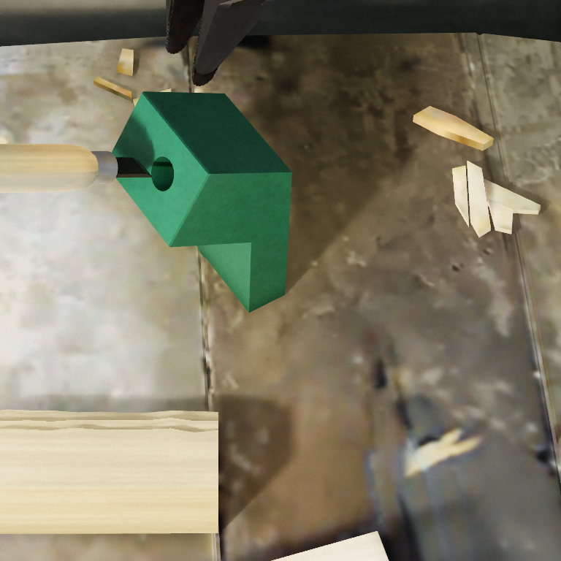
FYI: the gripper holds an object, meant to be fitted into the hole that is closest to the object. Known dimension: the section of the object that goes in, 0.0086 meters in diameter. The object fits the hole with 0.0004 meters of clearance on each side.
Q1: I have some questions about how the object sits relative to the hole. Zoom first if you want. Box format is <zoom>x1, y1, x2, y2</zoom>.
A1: <zoom>30, 70, 190, 230</zoom>
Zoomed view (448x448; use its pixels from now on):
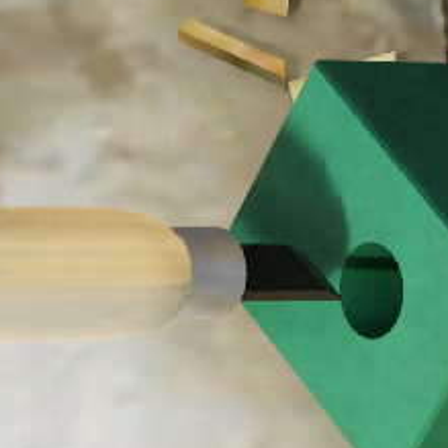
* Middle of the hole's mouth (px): (371, 290)
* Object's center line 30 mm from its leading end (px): (81, 276)
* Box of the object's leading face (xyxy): [305, 249, 347, 300]
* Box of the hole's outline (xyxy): [340, 242, 403, 339]
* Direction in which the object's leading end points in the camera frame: [0.68, -0.05, 0.73]
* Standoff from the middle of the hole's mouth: 3.9 mm
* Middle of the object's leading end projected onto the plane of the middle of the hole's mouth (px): (357, 274)
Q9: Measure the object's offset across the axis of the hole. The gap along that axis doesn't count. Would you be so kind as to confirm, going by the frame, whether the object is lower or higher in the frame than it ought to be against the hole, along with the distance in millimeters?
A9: Higher, 1.6 mm
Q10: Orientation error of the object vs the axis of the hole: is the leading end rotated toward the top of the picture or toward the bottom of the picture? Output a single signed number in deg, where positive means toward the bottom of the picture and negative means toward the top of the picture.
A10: 0
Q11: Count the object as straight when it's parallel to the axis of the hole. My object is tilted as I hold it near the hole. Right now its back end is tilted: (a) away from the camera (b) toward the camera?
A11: b
